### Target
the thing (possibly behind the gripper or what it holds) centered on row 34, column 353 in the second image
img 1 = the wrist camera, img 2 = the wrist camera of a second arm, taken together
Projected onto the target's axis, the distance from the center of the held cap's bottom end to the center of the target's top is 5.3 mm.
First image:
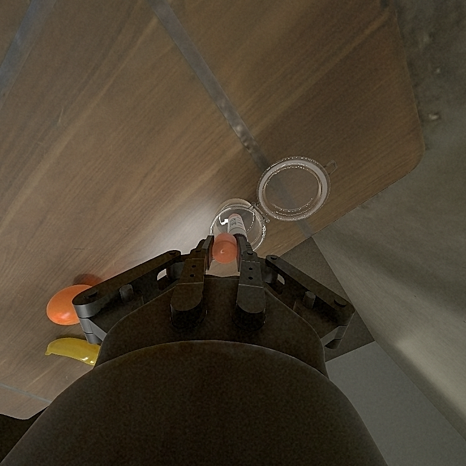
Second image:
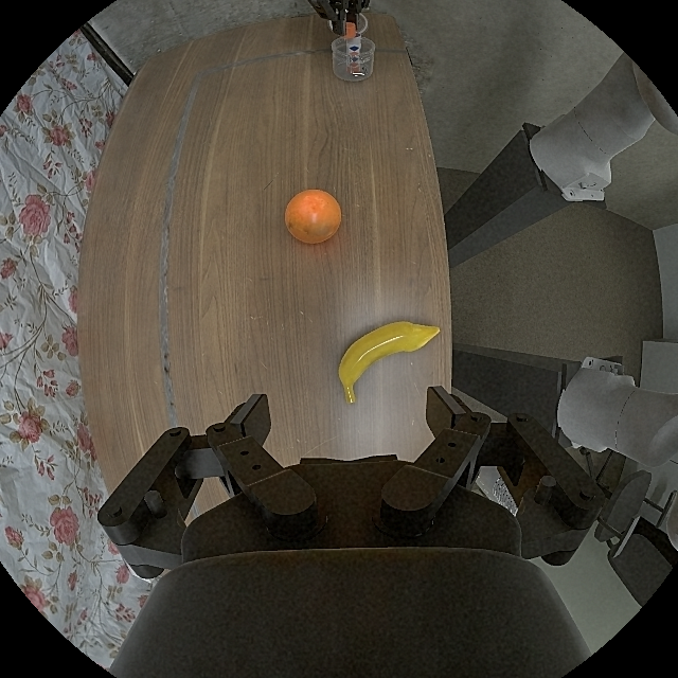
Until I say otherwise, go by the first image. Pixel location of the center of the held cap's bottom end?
(225, 243)
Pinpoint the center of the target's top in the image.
(238, 242)
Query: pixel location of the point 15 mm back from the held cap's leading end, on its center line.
(224, 248)
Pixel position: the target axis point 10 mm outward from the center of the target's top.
(238, 245)
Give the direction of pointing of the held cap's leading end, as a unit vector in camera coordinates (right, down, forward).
[-0.02, -0.32, 0.95]
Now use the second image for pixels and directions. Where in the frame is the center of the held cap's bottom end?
(347, 35)
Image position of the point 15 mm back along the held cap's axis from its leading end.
(347, 29)
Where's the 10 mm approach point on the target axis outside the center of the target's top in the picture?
(353, 30)
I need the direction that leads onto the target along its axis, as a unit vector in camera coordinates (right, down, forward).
[0.02, -0.04, 1.00]
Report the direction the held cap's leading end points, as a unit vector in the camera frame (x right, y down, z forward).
[0.07, -0.02, 1.00]
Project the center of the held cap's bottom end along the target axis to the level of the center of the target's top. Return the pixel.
(347, 37)
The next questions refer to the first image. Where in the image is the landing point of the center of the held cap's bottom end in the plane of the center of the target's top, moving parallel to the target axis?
(225, 241)
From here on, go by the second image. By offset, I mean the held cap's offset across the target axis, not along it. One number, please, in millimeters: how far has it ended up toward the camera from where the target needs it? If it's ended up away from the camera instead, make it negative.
+12.1 mm
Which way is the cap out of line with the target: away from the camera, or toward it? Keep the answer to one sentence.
It is out of line toward the camera.
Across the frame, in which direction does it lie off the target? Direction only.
left
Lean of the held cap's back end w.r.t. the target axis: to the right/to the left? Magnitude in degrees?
3° left
